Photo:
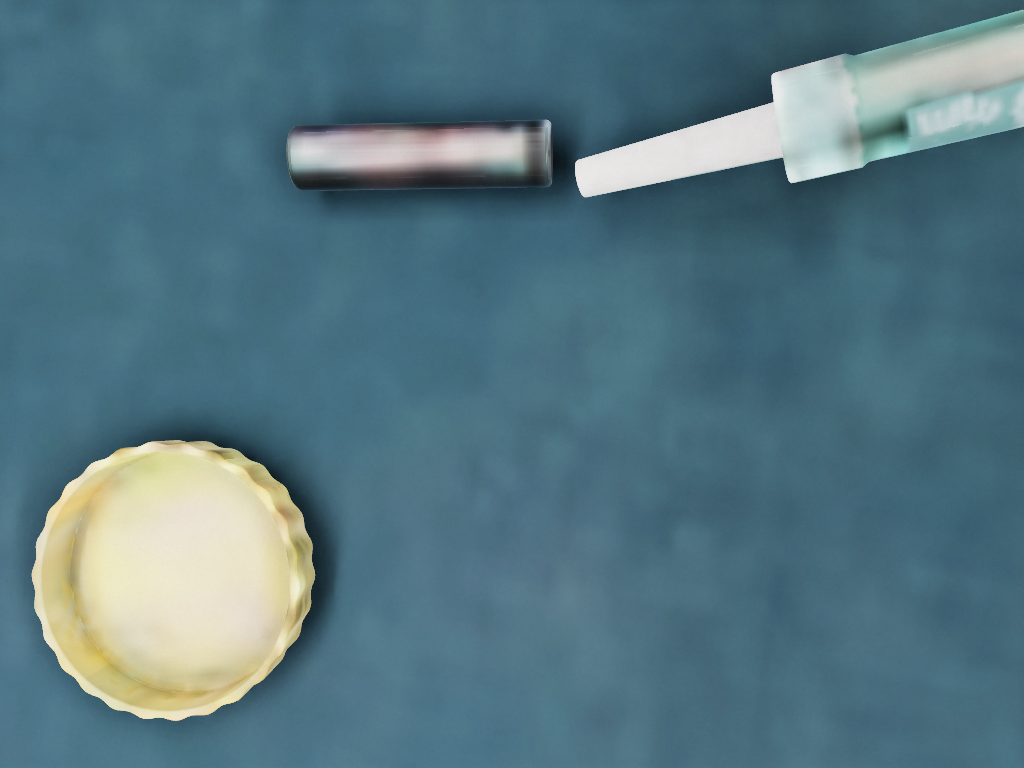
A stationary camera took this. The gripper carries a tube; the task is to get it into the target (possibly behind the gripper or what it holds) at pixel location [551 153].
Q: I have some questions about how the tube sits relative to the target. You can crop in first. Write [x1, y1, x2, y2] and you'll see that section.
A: [500, 70, 800, 370]
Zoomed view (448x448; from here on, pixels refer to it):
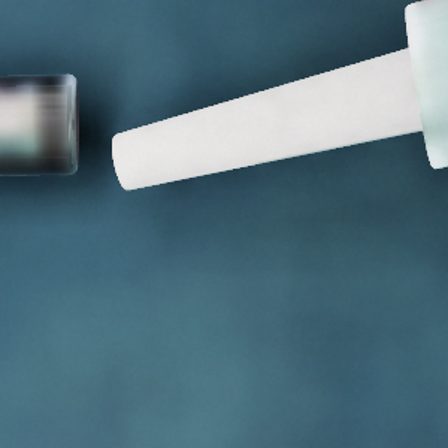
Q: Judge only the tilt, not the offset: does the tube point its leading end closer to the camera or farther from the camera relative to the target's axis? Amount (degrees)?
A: 15 degrees farther
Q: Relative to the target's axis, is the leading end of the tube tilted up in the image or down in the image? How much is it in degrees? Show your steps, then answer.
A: Leading end at [121, 162]
30 mm back along its center line: [410, 91]
If it were straight, that would be at [407, 158]
The difference has a component of 66.5 px up in the image
At about 10.23 px/mm, that's 66.5 / 10.23 = 6.5 mm
Its back end leans asin(6.5 / 30) = 13° that way, so its leading end points down in the image
So: 13 degrees down
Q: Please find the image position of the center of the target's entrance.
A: [77, 125]
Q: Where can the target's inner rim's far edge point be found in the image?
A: [78, 125]
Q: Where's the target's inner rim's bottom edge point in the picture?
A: [77, 167]
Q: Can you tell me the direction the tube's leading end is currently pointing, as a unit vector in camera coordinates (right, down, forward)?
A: [-0.91, 0.14, 0.38]
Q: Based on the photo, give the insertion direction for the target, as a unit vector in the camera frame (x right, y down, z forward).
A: [-1.00, 0.00, 0.08]
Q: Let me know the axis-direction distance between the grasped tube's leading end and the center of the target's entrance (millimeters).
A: 5.0
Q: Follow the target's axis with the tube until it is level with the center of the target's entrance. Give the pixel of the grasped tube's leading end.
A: [74, 163]
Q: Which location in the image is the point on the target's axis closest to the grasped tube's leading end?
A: [121, 124]
